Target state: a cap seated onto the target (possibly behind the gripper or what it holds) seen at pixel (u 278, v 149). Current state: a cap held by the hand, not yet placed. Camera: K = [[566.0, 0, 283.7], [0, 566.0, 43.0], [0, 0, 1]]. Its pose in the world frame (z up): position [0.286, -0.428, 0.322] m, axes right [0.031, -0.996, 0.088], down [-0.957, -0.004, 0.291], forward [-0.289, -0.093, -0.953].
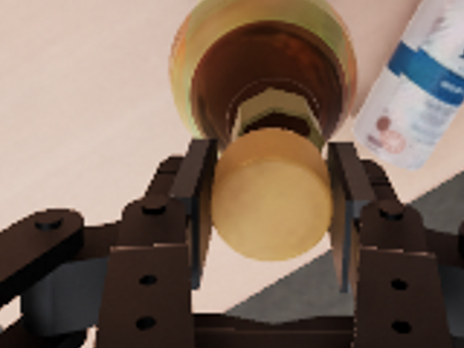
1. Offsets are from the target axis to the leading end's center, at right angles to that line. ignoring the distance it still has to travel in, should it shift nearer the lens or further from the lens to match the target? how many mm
nearer the lens, 7.1 mm

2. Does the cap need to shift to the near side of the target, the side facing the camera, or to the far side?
near

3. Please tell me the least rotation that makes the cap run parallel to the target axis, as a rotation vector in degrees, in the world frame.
[4, 0, 0]

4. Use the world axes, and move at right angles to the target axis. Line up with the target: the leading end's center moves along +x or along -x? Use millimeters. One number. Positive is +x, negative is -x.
+7.5

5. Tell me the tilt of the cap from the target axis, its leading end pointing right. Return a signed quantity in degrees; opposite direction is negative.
+3.8

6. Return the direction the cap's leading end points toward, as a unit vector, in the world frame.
[0.01, -0.07, -1.00]

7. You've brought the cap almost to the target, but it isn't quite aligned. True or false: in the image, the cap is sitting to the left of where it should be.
True

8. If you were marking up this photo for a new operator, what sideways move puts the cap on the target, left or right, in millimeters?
Right, 3.1 mm
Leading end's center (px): [271, 178]
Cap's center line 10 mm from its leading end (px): [271, 198]
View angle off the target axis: 27.9°
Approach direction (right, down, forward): [-0.09, -0.29, 0.95]
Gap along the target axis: 2.3 mm
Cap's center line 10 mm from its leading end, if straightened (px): [274, 198]
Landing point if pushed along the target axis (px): [270, 174]
